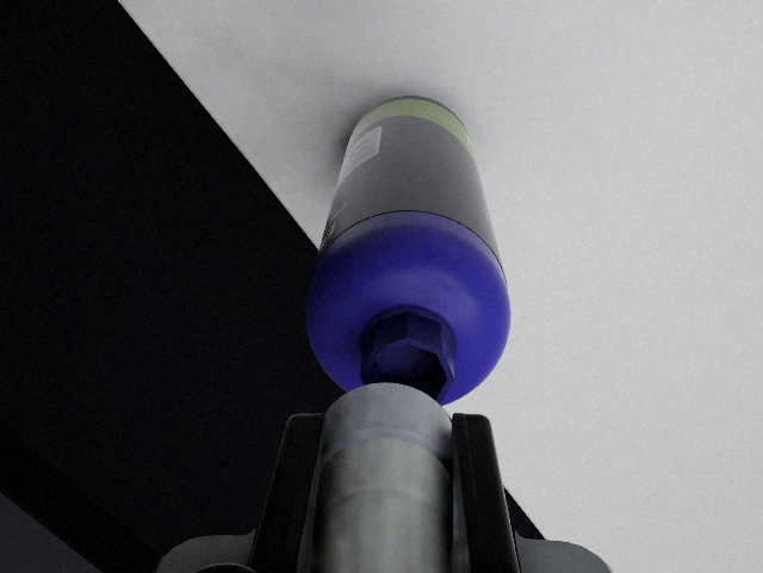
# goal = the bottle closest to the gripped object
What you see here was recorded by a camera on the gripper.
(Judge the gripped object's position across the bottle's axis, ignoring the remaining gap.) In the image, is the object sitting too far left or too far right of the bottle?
Left
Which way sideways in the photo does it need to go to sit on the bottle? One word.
right
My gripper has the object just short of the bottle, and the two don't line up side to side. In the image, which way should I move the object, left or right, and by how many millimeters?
Right, 3.7 mm
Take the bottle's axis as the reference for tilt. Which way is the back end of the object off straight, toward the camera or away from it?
Toward the camera, by 4.5°.
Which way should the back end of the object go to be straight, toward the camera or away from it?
Away from the camera, by 4.5°.
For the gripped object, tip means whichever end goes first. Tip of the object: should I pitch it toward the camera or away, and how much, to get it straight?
Toward, 4.5°
